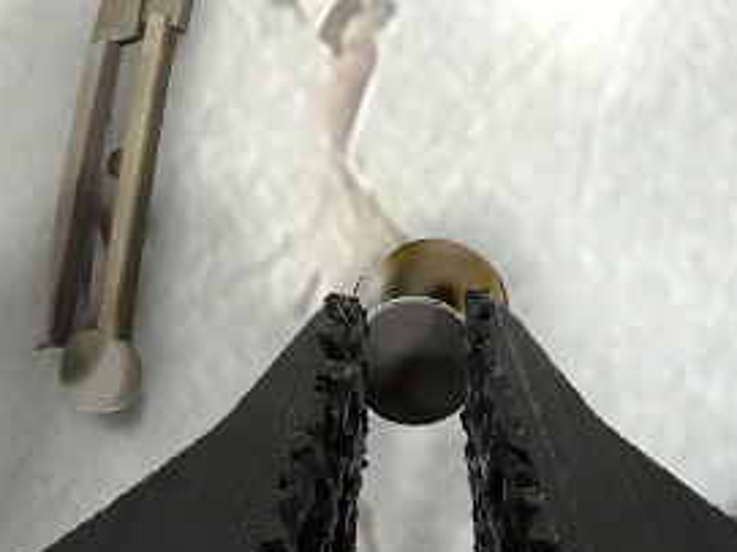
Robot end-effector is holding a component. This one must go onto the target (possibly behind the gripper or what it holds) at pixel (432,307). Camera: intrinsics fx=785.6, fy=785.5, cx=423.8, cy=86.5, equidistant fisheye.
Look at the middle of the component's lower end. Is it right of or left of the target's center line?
right

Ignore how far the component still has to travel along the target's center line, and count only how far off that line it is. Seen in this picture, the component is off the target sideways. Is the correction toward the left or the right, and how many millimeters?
Toward the left, 3.3 mm

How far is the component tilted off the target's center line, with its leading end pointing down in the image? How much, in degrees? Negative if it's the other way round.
-14.7

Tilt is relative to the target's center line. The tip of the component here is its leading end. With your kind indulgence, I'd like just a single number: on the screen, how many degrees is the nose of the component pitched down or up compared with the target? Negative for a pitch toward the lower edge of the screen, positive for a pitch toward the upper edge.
+14.7°

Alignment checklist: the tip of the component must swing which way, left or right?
right

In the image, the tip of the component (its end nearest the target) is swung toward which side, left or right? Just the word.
left

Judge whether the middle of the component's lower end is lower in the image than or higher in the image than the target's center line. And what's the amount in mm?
8.5 mm lower

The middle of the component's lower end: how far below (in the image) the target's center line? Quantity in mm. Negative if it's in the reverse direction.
8.5

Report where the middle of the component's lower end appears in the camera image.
[415, 357]

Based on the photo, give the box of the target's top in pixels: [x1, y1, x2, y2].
[364, 238, 502, 377]

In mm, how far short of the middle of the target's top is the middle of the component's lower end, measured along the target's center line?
Hard to tell when looking along the axis: roughly 13 to 27 mm. A look from the side would help.

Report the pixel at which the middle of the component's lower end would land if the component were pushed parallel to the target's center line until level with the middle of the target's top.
[451, 358]
